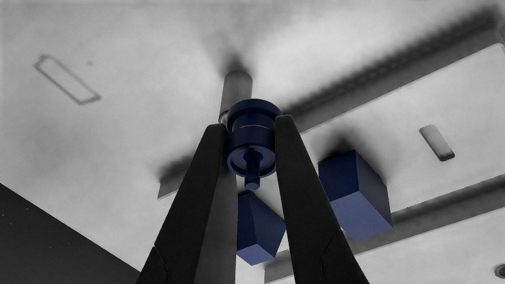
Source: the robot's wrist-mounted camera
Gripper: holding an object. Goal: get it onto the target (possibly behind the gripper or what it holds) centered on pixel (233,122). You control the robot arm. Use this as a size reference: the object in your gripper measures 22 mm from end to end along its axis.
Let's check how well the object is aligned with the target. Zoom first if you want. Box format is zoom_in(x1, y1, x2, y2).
zoom_in(150, 50, 330, 230)
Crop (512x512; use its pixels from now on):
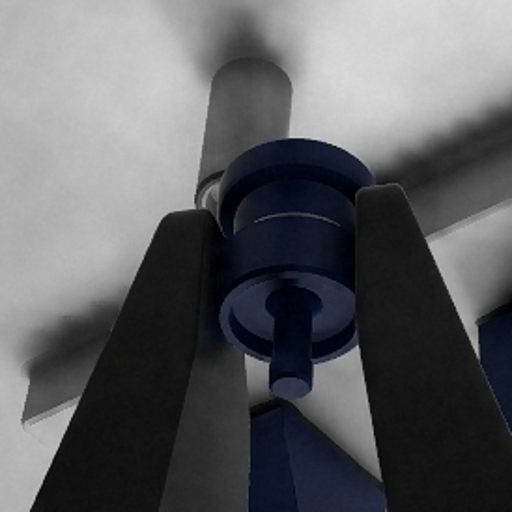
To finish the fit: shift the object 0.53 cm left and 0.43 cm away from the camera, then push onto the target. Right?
Yes. It's already straight, so go ahead.
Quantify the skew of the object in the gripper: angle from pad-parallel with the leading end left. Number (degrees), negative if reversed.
0.1
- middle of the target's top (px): (238, 205)
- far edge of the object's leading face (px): (291, 246)
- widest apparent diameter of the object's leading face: 159 px
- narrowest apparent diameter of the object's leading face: 111 px
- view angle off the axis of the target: 44.3°
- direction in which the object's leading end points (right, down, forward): [0.03, -0.74, 0.67]
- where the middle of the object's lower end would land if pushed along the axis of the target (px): (299, 177)
